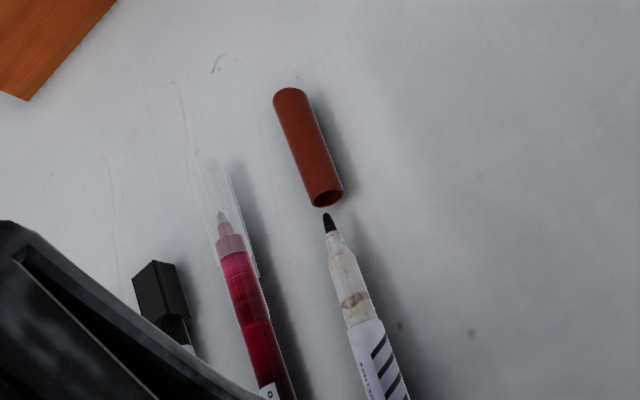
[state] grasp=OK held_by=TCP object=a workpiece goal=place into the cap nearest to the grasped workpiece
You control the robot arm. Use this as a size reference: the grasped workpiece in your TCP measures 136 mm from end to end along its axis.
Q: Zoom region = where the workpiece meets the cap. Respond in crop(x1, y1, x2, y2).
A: crop(240, 150, 400, 310)
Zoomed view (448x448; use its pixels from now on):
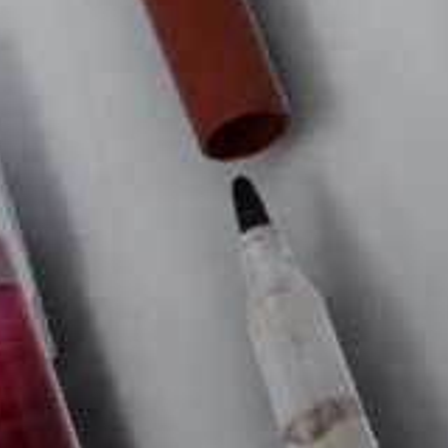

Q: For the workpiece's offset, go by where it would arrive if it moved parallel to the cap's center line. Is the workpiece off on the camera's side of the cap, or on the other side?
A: the camera's side

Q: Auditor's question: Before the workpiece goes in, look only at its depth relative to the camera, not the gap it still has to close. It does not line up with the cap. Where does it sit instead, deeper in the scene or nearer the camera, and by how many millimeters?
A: Nearer the camera, 1.8 mm

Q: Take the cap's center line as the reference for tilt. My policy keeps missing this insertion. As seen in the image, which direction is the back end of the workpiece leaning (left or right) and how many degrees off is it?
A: Left, 2 degrees
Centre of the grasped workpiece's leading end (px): x=238, y=177
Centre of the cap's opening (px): x=246, y=136
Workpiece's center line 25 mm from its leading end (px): x=310, y=387
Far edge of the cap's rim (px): x=253, y=153
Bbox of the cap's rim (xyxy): [207, 112, 285, 158]
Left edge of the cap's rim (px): x=207, y=151
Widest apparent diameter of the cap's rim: 83 px
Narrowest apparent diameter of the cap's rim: 38 px
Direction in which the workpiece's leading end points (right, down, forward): [-0.29, -0.84, 0.46]
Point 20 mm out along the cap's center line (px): x=308, y=293
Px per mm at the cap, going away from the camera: 4.1
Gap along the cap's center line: 5.3 mm
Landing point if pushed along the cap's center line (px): x=223, y=137
